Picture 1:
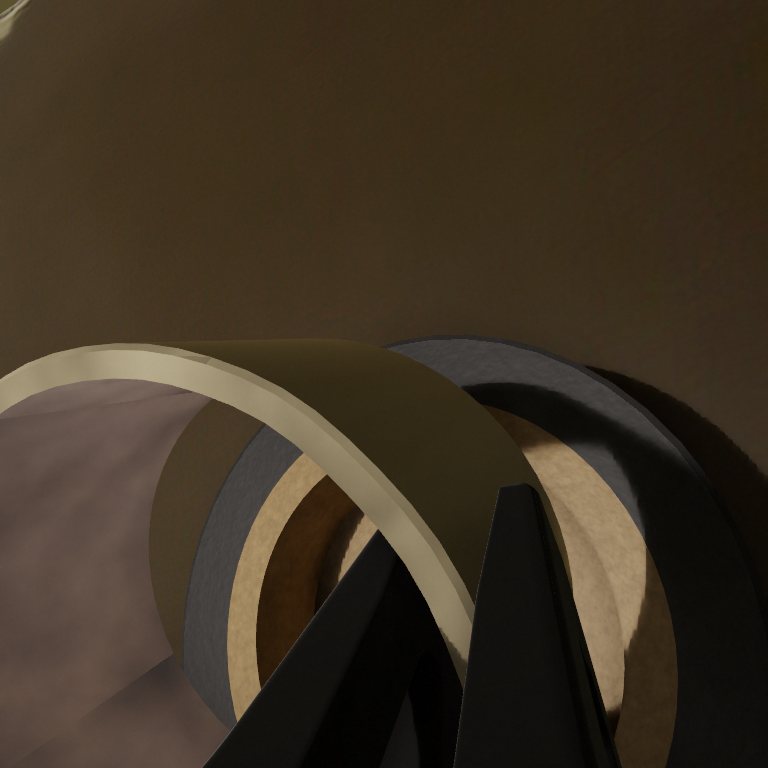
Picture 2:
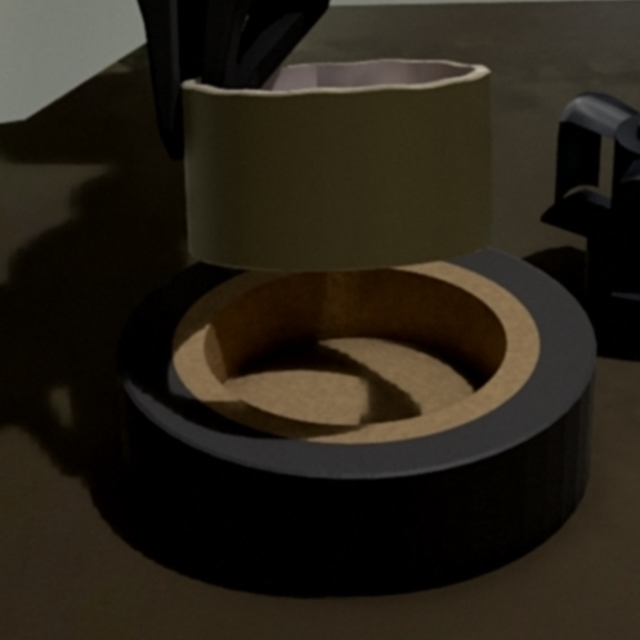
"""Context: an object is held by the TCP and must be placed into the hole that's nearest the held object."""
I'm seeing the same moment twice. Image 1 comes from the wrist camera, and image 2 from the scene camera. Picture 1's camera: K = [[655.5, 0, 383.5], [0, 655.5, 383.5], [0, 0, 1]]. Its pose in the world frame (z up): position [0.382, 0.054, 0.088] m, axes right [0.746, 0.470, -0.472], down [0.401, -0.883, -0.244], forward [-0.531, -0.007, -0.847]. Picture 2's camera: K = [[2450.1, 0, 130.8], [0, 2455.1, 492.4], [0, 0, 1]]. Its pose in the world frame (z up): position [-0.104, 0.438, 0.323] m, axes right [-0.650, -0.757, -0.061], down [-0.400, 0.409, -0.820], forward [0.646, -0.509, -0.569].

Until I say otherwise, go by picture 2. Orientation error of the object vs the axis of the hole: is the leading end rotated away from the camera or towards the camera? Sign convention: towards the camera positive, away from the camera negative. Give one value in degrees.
20
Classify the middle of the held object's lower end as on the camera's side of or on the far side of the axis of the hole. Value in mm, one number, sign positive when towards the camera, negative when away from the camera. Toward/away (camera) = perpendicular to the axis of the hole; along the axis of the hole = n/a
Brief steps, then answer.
Picture 2: leading end at x=340, y=245, hole at x=354, y=341
Picture 1: leading end at x=325, y=579, hole at x=414, y=633
Let g be the gap along the axis, d the offset away from picture 2's camera, and s the offset to the right in picture 2
s ≈ -3.8 mm
In picture 2 it looks 26.6 mm out along the axis: 0.85 g + 0.52 d = 26.6
In picture 1 it looks -11.5 mm across the axis (down is positive): 1.0 d + 0.04 s = -11.5
Solving: g = 38.2 mm, d = -11.3 mm
Final answer: 11.3
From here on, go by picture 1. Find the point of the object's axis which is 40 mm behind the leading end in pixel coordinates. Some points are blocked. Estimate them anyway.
x=176, y=697
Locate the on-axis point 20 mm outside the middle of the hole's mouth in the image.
x=370, y=641
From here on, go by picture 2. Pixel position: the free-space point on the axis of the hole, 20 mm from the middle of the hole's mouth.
x=353, y=281
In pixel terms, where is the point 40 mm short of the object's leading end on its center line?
x=335, y=101
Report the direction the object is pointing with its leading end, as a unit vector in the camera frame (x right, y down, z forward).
[0.05, 0.97, 0.25]
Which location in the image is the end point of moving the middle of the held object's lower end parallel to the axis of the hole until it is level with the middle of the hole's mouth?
x=341, y=362
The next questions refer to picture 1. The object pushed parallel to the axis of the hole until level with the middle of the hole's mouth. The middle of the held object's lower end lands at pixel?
x=418, y=577
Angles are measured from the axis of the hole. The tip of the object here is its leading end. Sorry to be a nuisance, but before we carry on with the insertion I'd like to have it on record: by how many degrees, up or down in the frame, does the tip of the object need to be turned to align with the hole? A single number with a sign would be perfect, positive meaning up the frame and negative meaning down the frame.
-20°
